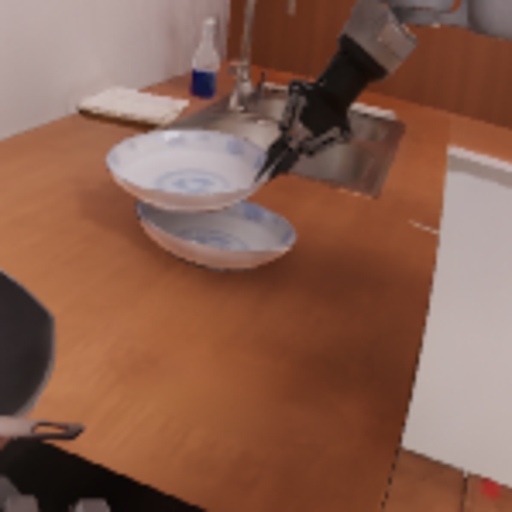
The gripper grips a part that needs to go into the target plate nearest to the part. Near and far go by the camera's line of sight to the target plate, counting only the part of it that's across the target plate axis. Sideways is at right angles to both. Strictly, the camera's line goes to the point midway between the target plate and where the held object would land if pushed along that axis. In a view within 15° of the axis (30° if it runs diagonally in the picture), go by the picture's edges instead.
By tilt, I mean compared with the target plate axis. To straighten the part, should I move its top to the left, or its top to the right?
Top to the right
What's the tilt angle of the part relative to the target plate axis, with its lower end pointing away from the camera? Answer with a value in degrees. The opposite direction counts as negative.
7
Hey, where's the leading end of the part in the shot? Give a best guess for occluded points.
[189, 191]
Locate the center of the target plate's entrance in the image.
[216, 217]
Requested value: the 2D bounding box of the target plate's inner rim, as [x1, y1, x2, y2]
[136, 189, 294, 250]
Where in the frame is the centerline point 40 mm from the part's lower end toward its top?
[189, 159]
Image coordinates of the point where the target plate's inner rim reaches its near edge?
[212, 245]
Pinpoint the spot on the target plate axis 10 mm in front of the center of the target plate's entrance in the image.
[217, 209]
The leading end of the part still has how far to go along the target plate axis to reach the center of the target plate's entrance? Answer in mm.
Hard to tell at this size: about 0 to 63 mm. A closer look would help.
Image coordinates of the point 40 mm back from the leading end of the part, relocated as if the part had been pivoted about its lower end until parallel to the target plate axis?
[194, 158]
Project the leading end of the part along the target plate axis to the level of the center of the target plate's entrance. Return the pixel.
[186, 210]
